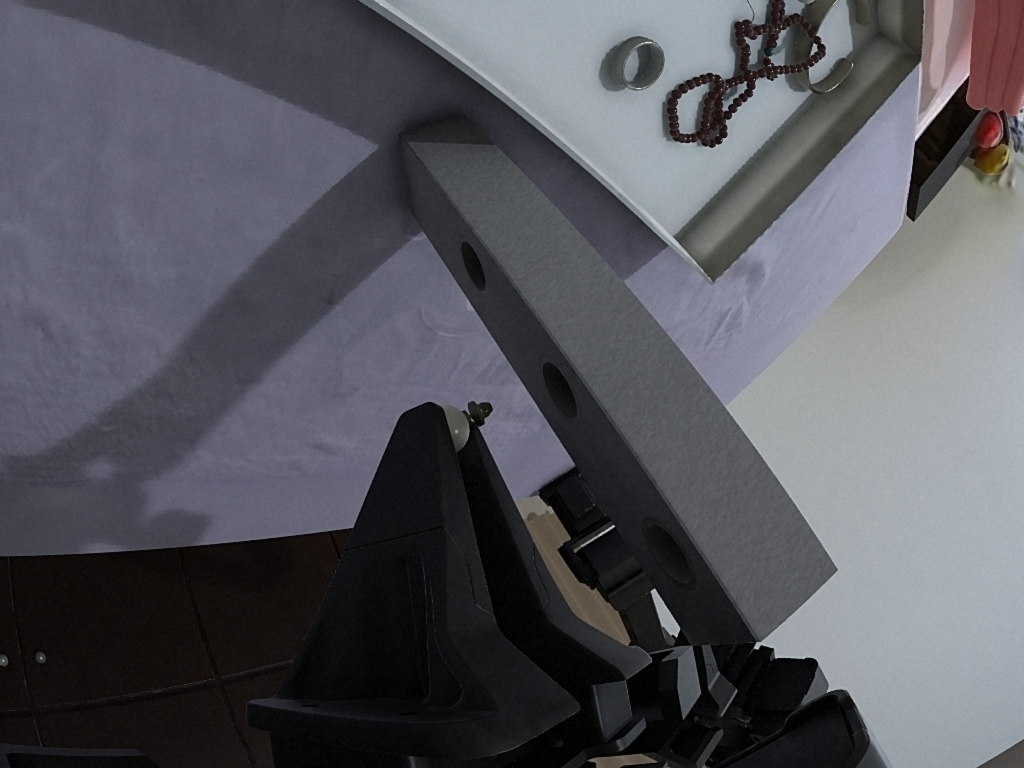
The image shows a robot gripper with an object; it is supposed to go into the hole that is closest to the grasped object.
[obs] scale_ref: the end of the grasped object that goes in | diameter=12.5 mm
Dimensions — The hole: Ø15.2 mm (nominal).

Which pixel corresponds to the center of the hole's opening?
x=559, y=391

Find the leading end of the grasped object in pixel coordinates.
x=491, y=406

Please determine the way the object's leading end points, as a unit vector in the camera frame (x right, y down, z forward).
[0.83, -0.40, 0.38]

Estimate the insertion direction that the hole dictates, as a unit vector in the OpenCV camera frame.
[0.87, -0.42, 0.25]

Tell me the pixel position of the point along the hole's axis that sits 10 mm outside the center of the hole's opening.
x=522, y=409

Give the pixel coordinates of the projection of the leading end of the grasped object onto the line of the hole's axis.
x=509, y=415

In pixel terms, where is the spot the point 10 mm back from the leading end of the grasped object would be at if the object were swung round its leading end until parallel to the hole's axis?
x=456, y=423

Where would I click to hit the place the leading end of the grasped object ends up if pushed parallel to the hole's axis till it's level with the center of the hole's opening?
x=535, y=384

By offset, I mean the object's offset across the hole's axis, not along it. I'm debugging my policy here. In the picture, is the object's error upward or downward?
Upward

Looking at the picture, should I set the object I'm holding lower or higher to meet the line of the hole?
lower

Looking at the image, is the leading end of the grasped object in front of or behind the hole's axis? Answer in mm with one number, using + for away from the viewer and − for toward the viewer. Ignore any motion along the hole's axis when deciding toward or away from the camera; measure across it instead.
14.4

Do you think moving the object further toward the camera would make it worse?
No

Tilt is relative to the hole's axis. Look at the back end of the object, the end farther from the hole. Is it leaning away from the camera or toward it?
Toward it

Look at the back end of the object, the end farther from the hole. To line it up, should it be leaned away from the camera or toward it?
Away

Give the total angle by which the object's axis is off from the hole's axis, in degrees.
8°
